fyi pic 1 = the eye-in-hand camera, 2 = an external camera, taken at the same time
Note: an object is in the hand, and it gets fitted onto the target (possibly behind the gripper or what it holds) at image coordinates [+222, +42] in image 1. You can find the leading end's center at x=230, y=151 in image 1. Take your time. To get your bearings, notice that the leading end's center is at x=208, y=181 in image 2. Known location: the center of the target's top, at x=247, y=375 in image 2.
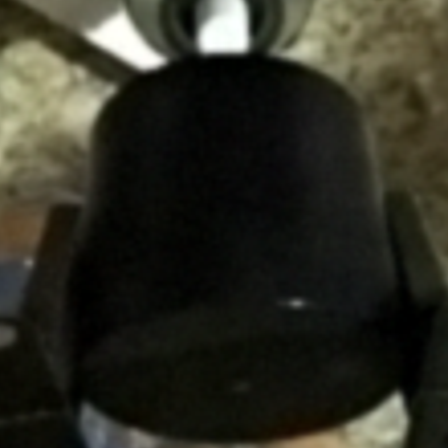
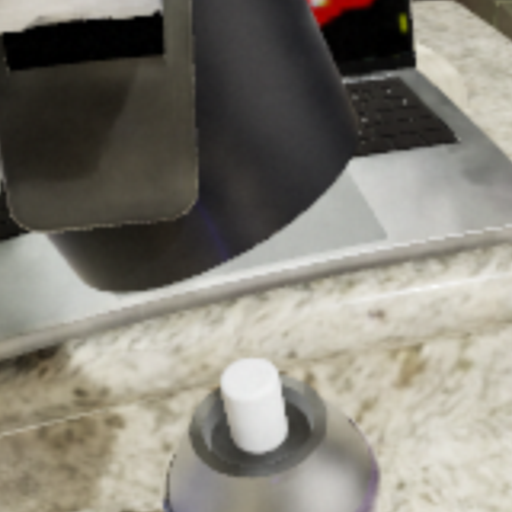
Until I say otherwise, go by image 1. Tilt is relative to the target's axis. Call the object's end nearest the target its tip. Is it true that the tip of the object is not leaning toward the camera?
No
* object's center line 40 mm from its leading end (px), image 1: x=238, y=347
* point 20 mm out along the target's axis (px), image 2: x=232, y=296
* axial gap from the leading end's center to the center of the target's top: 44.4 mm
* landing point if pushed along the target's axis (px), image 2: x=247, y=377
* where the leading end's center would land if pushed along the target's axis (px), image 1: x=224, y=42
